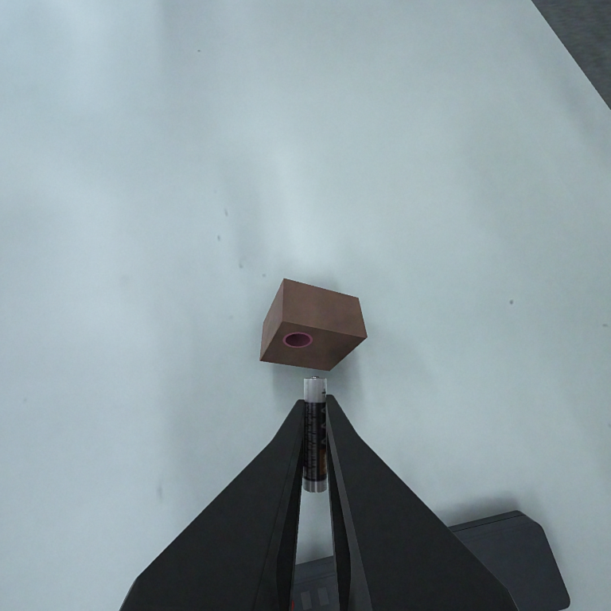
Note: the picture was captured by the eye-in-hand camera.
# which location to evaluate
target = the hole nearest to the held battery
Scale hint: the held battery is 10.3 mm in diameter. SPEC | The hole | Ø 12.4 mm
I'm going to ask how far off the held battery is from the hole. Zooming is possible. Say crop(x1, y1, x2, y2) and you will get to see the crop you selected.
crop(210, 300, 380, 470)
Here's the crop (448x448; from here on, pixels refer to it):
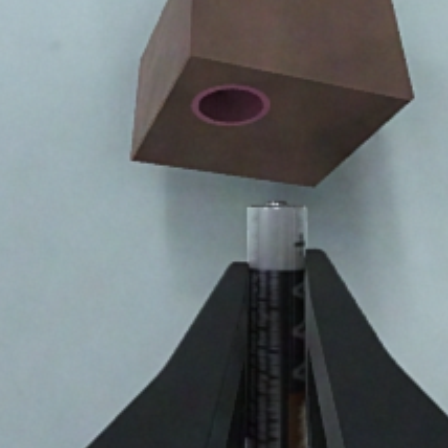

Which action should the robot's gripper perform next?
Swing the held battery's tail end 3° to the right and 24° nearer to the camera, pivoting on its leading end. Move the held battery 8 mm to the left and 2 mm nearer to the camera. Then guide it straight in.

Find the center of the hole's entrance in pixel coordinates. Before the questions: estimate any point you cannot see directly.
[230, 106]

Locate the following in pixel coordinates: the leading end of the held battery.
[277, 201]

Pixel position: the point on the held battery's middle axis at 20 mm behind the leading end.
[276, 326]

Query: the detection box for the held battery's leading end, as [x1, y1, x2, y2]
[247, 200, 306, 202]

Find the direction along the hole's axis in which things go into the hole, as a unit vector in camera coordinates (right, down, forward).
[-0.03, -0.77, 0.63]

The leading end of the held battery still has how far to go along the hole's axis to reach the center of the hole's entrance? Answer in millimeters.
18 mm

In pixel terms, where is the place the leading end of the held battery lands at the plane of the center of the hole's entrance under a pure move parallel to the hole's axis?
[271, 111]

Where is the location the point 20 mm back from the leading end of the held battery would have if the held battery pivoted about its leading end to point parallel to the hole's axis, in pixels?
[284, 325]
